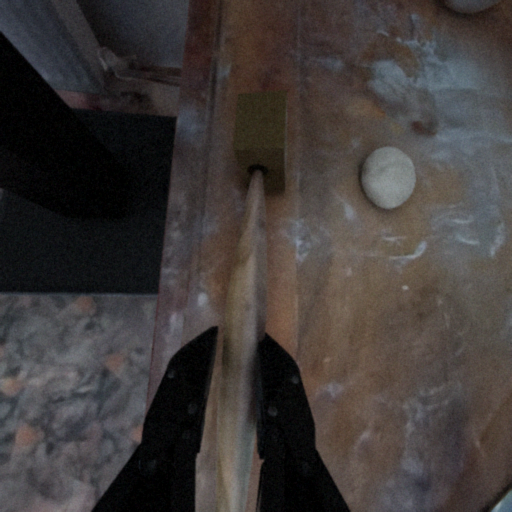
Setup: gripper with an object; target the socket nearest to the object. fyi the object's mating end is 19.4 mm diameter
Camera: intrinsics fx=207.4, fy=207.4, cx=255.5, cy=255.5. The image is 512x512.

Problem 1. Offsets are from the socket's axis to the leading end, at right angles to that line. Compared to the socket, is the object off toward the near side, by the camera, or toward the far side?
Toward the near side, 2.6 mm.
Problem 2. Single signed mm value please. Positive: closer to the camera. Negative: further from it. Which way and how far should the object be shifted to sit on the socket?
-2.6
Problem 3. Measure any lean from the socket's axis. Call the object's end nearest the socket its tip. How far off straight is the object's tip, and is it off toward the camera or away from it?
3°, away from the camera
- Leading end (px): [257, 171]
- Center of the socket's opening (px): [257, 171]
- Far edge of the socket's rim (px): [257, 177]
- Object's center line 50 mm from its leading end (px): [253, 220]
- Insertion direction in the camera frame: [0.07, -0.98, 0.18]
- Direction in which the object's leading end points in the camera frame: [0.07, -0.97, 0.23]
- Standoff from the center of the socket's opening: 2.0 mm
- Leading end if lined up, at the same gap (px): [257, 172]
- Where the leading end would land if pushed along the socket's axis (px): [257, 169]
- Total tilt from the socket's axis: 3°
